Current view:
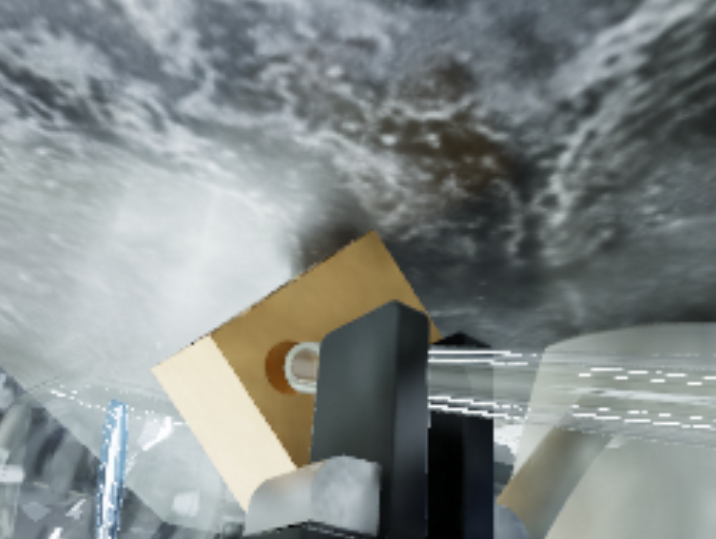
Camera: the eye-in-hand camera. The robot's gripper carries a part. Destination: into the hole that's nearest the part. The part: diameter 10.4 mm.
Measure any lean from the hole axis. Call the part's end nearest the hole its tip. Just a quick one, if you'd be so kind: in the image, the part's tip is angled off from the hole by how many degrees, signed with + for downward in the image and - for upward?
-12°

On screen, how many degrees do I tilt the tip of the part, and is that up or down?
12°, down

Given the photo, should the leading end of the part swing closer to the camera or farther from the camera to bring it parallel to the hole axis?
Farther

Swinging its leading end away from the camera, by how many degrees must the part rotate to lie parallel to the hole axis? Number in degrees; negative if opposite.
2

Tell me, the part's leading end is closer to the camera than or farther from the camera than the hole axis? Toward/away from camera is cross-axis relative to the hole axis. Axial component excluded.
Farther

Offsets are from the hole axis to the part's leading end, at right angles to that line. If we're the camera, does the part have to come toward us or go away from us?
toward us
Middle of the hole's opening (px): (290, 367)
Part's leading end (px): (305, 367)
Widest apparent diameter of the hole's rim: 55 px
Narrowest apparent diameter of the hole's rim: 50 px
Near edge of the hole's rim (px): (266, 376)
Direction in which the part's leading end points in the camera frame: [-0.56, 0.04, 0.82]
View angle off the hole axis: 25°
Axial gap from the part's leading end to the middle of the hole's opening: 2 mm
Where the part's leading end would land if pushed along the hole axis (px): (301, 368)
